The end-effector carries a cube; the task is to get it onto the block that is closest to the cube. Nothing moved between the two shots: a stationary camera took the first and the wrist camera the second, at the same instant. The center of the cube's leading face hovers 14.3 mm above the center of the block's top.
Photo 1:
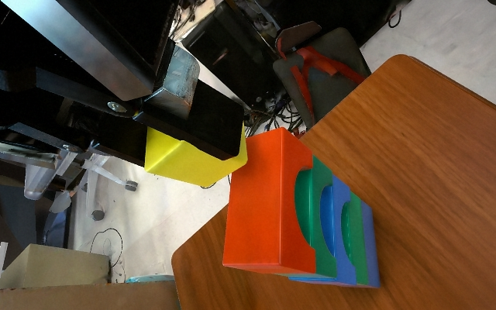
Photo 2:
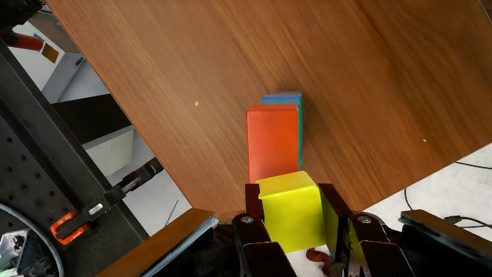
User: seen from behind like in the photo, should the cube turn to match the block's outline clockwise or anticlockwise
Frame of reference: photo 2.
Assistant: clockwise
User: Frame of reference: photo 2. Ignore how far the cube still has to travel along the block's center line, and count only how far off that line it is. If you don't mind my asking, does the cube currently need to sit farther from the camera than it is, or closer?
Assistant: closer
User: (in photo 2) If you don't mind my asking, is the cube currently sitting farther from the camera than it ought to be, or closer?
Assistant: farther
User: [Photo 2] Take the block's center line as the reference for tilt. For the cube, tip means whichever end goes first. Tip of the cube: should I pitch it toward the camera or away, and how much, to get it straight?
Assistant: Toward, 6°
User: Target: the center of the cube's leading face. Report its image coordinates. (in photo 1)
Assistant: [224, 147]
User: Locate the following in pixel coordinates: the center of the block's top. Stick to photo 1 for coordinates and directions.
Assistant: [253, 193]
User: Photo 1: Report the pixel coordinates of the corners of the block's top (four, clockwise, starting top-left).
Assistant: [233, 140], [283, 124], [281, 265], [221, 266]
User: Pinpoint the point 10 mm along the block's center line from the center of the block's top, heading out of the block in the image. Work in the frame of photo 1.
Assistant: [239, 186]
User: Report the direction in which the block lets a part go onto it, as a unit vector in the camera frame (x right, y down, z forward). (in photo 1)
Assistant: [0.60, 0.38, 0.70]
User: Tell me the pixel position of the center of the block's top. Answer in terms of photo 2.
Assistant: [272, 161]
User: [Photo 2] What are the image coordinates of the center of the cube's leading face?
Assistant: [284, 200]
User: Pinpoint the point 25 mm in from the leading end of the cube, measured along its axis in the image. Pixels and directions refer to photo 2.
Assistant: [291, 217]
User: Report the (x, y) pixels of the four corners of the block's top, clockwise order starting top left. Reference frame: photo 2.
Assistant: [245, 109], [298, 108], [298, 210], [249, 209]
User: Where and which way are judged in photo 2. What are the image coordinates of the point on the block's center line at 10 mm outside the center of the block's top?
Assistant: [271, 166]
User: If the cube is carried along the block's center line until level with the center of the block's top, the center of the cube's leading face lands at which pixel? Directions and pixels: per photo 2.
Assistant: [284, 190]
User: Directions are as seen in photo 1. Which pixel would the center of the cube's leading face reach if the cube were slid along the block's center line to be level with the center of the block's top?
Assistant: [244, 159]
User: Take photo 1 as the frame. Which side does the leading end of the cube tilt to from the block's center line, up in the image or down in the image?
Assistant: Up
